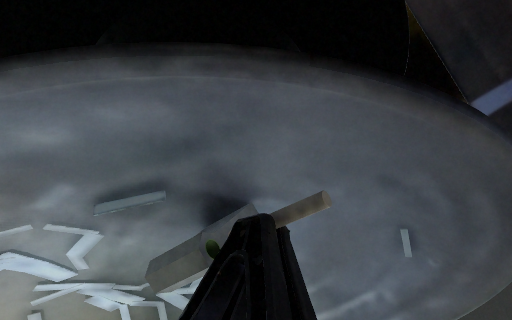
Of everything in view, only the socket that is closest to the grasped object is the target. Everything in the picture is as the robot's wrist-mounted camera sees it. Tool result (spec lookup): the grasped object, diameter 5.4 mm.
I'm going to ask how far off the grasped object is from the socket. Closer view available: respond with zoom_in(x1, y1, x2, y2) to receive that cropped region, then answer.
zoom_in(170, 150, 340, 320)
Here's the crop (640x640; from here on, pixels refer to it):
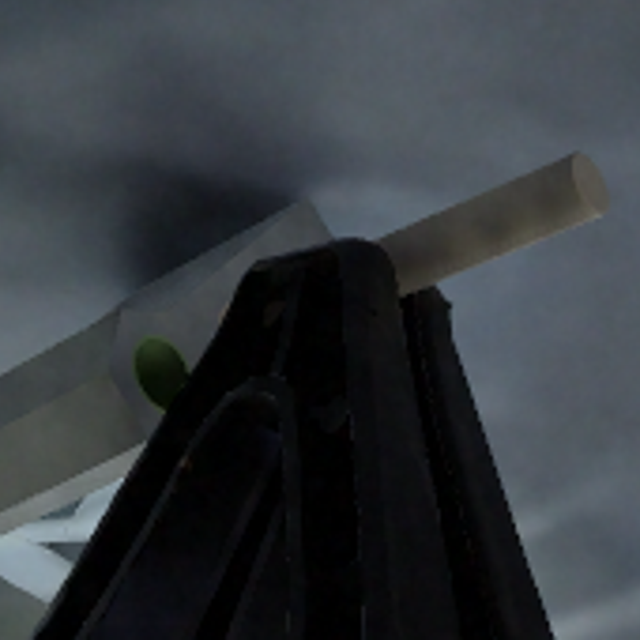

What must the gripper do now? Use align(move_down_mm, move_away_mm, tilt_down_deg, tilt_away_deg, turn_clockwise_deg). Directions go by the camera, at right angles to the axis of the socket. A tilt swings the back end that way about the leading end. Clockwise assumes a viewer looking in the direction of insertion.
align(0.3, 3.2, -3, 0, 0)
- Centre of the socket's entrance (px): x=162, y=374
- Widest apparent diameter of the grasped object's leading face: 59 px
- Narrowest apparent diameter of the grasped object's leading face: 36 px
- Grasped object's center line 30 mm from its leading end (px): x=512, y=215
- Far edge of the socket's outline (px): x=184, y=363
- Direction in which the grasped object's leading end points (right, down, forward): [-0.77, 0.41, 0.49]
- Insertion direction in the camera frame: [-0.74, 0.46, 0.48]
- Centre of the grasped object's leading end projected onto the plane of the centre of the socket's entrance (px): x=141, y=381
